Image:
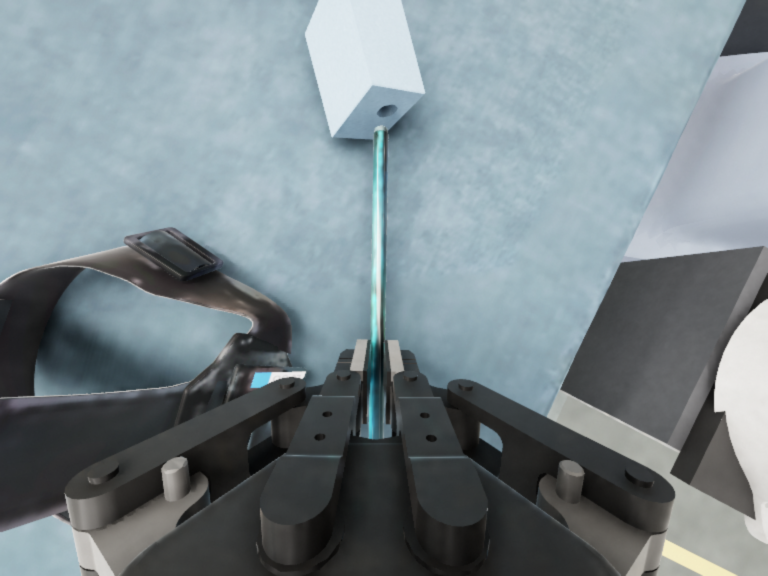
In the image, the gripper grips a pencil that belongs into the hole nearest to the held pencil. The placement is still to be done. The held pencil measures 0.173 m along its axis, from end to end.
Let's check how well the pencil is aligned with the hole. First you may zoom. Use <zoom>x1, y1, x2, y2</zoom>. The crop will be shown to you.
<zoom>310, 70, 410, 170</zoom>
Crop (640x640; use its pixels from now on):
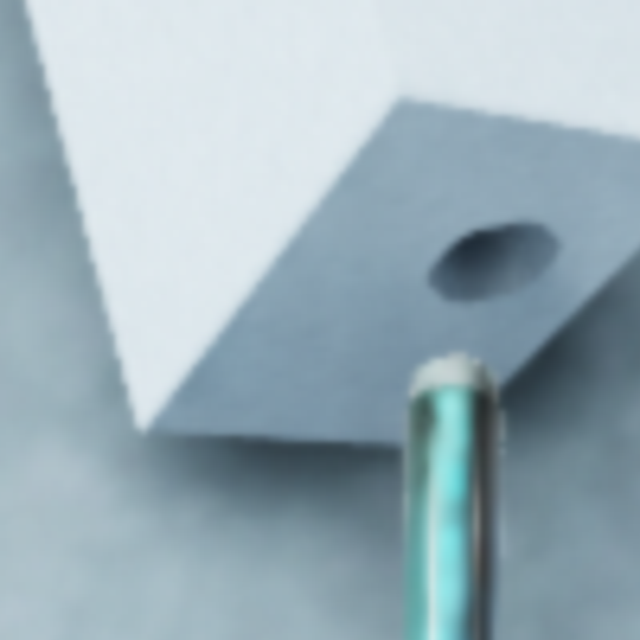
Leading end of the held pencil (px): (455, 371)
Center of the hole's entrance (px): (494, 263)
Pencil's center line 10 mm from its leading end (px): (453, 499)
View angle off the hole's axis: 62°
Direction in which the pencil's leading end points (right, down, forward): [0.02, -1.00, 0.01]
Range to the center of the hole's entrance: 18.4 cm
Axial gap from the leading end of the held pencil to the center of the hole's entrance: 8.5 mm
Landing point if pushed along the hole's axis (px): (427, 265)
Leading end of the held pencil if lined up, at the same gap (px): (521, 367)
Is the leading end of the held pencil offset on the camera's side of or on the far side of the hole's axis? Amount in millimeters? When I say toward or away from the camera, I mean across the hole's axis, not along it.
Camera's side, 2.8 mm
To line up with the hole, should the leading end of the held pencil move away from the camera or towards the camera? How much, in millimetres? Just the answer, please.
Away, 2.8 mm
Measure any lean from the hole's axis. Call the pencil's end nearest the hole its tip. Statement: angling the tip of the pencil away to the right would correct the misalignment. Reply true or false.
false
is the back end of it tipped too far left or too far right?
left
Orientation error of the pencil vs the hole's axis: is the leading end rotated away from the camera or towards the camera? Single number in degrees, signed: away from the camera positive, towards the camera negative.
+3
